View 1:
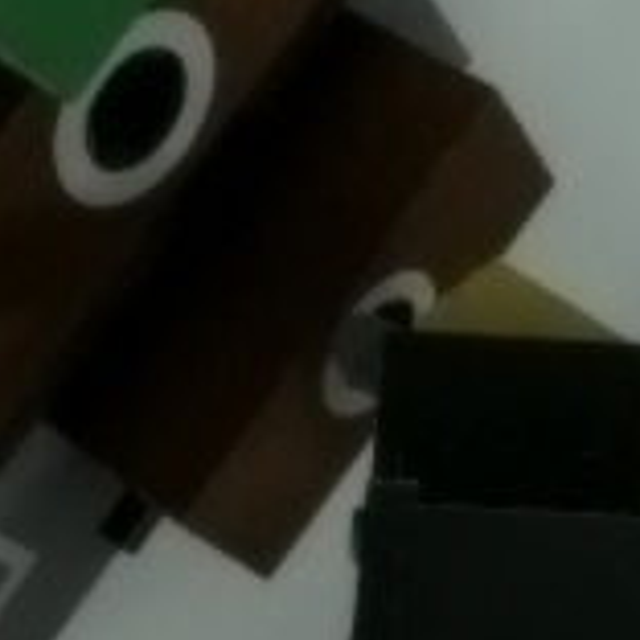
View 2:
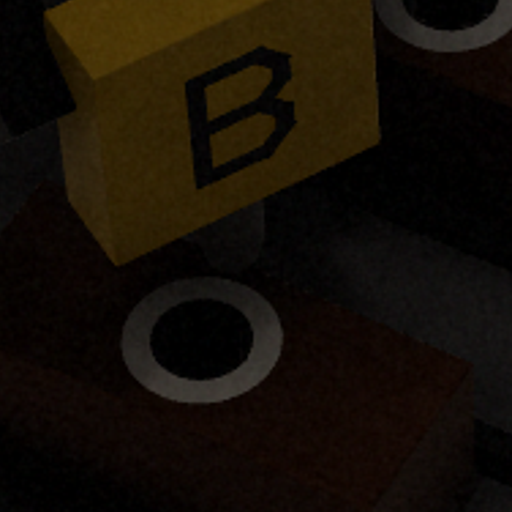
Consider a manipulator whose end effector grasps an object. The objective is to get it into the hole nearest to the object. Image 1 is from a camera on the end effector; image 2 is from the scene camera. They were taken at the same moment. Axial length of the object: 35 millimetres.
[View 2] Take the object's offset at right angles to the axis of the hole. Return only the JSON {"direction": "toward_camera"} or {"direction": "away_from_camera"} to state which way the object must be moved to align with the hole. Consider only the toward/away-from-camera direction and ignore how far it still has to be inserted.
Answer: {"direction": "toward_camera"}
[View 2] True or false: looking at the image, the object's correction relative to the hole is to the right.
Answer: False
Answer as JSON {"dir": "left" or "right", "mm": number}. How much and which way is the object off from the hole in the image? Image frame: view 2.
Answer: {"dir": "right", "mm": 3.3}
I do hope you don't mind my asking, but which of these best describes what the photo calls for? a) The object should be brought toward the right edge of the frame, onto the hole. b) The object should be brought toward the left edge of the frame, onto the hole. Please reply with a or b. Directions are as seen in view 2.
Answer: b
